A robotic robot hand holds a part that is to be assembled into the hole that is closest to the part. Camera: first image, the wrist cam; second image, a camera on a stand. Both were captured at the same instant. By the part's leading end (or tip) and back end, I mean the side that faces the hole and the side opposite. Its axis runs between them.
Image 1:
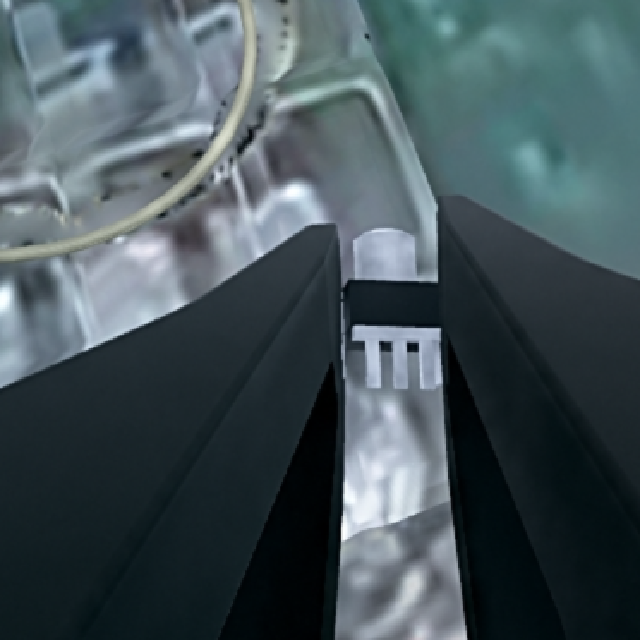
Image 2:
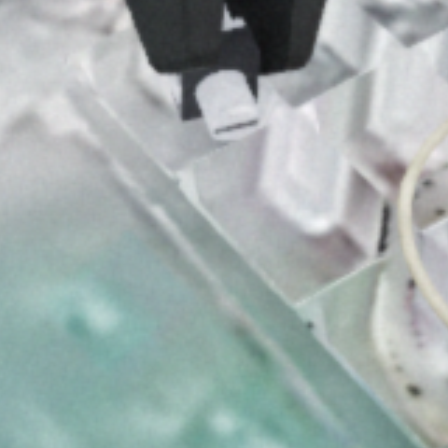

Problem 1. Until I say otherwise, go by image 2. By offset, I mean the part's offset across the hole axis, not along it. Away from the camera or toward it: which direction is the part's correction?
Away from the camera.
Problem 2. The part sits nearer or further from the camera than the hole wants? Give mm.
Nearer, 4 mm.
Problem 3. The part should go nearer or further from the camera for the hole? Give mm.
Further, 4 mm.
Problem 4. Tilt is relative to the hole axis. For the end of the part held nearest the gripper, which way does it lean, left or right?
left
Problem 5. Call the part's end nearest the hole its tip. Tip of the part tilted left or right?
Right
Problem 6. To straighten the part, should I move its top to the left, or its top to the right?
Top to the right
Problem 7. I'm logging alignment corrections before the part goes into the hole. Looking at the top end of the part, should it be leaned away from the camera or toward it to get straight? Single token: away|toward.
away
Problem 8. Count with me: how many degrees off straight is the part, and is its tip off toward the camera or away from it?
6 degrees, away from the camera.
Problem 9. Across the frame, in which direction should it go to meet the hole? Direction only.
left
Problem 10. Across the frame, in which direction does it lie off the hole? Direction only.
right
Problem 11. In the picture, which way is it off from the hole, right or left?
right
